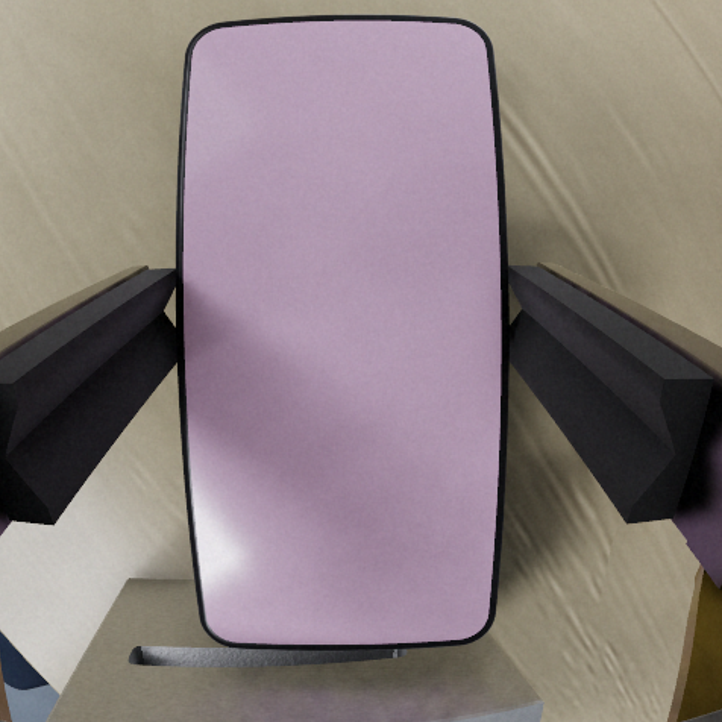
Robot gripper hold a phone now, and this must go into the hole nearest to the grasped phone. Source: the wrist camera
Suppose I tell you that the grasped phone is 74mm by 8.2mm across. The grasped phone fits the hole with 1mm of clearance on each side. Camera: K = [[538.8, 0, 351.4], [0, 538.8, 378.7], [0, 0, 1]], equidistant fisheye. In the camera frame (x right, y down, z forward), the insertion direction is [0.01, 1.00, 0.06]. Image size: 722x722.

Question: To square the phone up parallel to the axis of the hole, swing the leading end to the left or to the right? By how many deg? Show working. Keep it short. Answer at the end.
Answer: Leading end at [347, 645]
50 mm back along its center line: [344, 457]
If it were straight, that would be at [346, 455]
The difference has a component of 2.3 px to the left
At about 4.4 px/mm, that's 2.3 / 4.4 = 0.5 mm
Its tail end leans asin(0.5 / 50) = 1° that way, so its leading end points to the right
So: 1 deg left
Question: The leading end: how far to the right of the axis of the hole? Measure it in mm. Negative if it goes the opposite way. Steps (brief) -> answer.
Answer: Leading end at [347, 645], hole at [266, 656]
Gap along the axis ≈ 7.3 mm
Pushed straight in, it lands at [348, 668]
Its miss has a component of 80.9 px to the right
Scale that way ≈ 3.79 px/mm
Offset = 80.9 / 3.79 = 21.3 mm
So: 21.3
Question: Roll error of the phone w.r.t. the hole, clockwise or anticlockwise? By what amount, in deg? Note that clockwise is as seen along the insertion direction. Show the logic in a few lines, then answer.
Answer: Across its leading end, its midline runs from [220, 642] to [476, 638]
Matched to the hole, that would run from [217, 651] to [471, 630]
So it's rolled about 8° clockwise
So: 8 deg clockwise
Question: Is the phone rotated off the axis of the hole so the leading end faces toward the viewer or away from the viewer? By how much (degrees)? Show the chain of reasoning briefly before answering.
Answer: If it were straight, the phone would be seen about 58° from end-on
It's seen about 56° from end-on
Its tail end leans 58 - 56 = 2° toward the viewer, so its leading end points away from the viewer
So: 2 deg away
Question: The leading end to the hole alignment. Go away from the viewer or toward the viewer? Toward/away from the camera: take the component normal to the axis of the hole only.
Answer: Away
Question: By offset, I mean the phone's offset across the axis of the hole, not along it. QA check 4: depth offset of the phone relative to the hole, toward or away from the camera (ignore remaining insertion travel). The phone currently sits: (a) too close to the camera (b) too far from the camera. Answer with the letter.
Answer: a
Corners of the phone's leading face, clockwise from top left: [223, 634], [472, 631], [479, 646], [217, 650]
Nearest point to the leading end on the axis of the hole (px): [264, 634]
